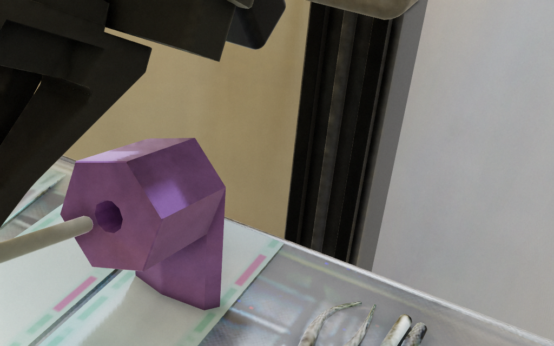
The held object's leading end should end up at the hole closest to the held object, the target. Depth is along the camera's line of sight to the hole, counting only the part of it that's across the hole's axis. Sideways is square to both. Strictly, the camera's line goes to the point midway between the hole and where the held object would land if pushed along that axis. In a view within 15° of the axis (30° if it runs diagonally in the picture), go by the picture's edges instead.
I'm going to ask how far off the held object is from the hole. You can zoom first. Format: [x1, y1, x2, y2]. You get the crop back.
[20, 130, 170, 280]
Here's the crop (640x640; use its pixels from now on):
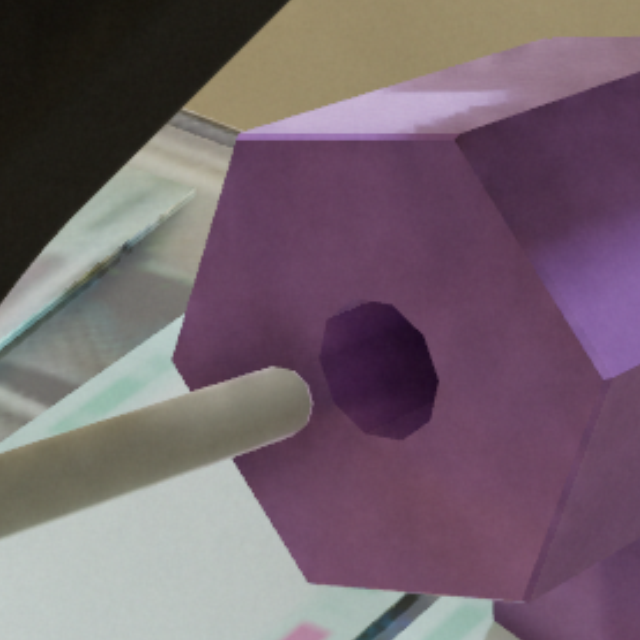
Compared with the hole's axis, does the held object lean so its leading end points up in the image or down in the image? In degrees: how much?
4 degrees down
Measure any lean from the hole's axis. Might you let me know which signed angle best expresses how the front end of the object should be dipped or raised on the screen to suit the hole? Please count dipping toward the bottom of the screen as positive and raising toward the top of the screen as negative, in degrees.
-4°
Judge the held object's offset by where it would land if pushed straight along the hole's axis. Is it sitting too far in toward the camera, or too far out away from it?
Too far out away from it
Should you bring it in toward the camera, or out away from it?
In toward the camera
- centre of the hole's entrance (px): (378, 369)
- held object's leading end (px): (289, 398)
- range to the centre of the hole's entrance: 22.5 cm
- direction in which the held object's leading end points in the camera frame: [0.45, -0.17, 0.88]
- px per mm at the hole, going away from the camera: 10.0
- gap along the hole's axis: 4.8 mm
